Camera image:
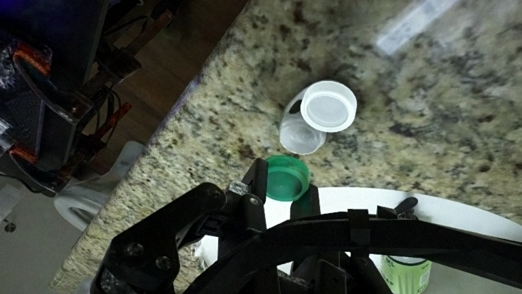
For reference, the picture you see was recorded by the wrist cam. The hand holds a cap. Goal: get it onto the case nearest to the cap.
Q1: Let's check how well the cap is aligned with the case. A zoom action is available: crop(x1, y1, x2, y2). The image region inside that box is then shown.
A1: crop(260, 100, 380, 220)
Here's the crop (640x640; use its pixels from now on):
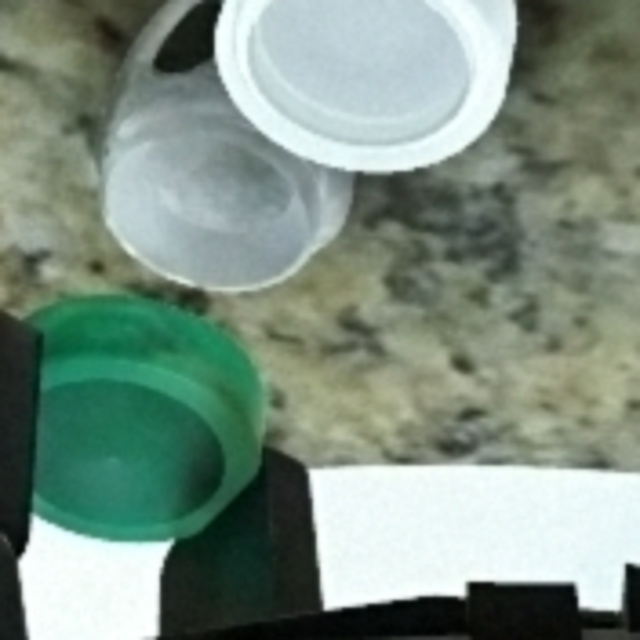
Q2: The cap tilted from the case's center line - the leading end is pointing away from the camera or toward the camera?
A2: away
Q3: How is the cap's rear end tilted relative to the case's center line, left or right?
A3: right
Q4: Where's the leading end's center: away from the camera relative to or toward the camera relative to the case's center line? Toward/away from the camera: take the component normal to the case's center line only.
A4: away
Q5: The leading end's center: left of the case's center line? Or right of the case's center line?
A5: left
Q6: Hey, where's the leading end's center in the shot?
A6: [125, 394]
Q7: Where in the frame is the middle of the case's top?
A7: [205, 214]
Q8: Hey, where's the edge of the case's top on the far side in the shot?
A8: [180, 285]
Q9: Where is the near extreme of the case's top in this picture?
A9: [232, 136]
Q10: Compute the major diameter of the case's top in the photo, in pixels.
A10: 225 px
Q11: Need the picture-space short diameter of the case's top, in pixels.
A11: 155 px
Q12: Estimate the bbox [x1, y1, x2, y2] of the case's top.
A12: [97, 129, 316, 293]
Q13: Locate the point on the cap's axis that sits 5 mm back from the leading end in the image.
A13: [120, 427]
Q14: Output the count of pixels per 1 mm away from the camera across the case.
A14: 5.8
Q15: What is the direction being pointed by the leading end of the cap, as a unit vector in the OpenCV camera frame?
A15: [0.17, -0.67, 0.72]
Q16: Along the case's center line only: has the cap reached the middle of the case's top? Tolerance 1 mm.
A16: no
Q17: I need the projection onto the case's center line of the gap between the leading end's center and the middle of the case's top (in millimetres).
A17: 28 mm
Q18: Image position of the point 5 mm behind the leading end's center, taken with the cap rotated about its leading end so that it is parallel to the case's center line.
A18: [114, 428]
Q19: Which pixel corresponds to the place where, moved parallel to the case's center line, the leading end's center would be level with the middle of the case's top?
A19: [185, 221]
